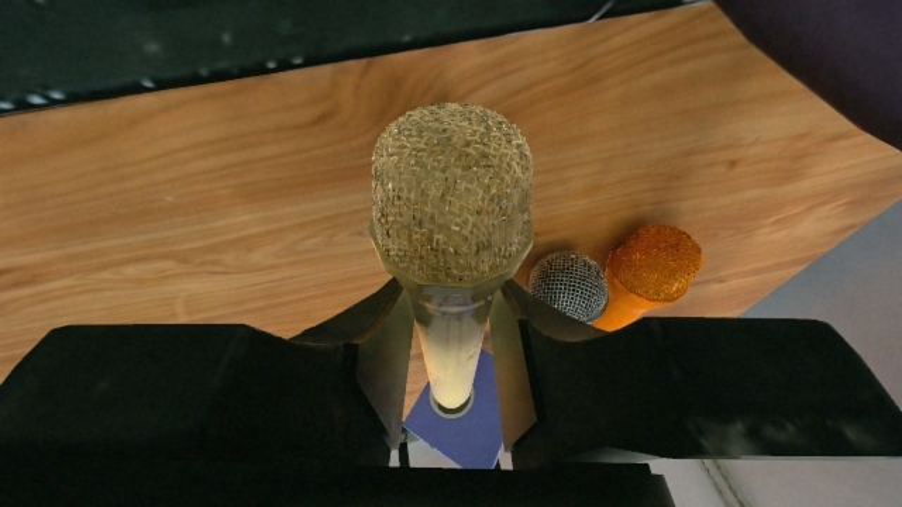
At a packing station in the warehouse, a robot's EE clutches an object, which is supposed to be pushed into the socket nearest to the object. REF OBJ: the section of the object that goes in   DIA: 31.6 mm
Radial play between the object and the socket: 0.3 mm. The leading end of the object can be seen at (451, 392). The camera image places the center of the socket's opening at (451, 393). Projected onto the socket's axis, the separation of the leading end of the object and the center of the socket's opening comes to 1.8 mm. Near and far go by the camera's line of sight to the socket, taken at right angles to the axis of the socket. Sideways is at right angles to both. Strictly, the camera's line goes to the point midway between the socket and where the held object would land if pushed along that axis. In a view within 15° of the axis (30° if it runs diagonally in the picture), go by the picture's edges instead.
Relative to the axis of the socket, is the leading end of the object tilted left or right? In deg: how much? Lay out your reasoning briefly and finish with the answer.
Leading end at (451, 392)
50 mm back along its center line: (451, 373)
If it were straight, that would be at (443, 373)
The difference has a component of 7.0 px right
At about 1.44 px/mm, that's 7.0 / 1.44 = 4.9 mm
Its rear end leans asin(4.9 / 50) = 6° that way, so its leading end points left
Answer: Left, 6°
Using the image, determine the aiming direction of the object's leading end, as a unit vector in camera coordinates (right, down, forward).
[0.00, 0.62, 0.79]
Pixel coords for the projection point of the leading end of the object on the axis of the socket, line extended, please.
(451, 392)
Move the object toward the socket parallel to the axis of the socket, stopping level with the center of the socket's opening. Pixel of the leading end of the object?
(451, 392)
